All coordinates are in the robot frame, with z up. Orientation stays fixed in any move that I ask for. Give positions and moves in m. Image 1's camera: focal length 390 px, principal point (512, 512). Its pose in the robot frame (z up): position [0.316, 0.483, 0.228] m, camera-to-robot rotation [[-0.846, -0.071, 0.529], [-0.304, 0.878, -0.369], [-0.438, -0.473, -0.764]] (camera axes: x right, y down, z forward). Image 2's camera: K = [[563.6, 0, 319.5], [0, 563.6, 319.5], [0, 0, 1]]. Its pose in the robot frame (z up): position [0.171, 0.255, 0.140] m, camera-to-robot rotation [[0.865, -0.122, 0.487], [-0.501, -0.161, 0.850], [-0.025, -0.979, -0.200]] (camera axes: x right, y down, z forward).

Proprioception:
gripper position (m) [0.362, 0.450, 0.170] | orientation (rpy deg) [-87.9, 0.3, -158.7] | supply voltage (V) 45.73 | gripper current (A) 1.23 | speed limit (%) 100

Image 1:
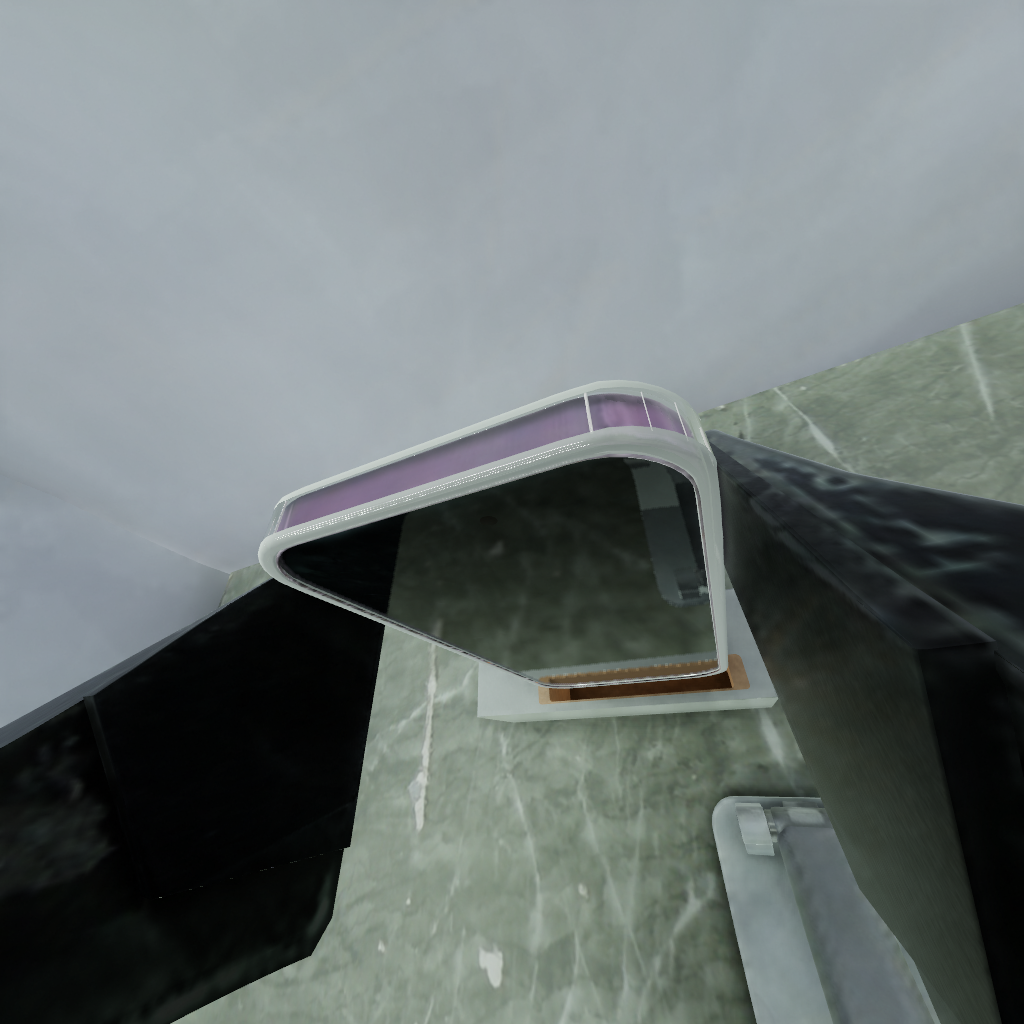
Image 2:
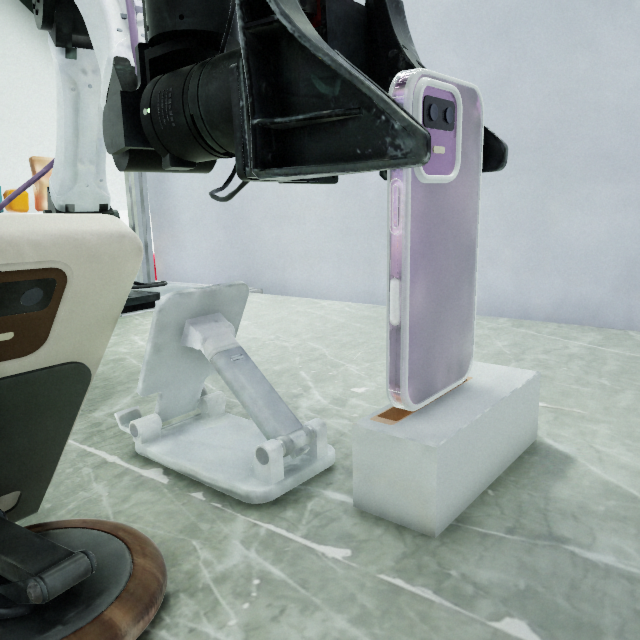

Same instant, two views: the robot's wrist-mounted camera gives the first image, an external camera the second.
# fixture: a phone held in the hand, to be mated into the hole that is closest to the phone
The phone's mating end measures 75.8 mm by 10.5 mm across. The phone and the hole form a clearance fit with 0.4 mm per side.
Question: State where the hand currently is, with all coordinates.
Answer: [0.362, 0.450, 0.170]
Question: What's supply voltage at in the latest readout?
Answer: 45.73 V
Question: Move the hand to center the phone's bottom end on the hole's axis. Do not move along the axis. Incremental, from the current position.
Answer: [-0.002, 0.004, 0.000]
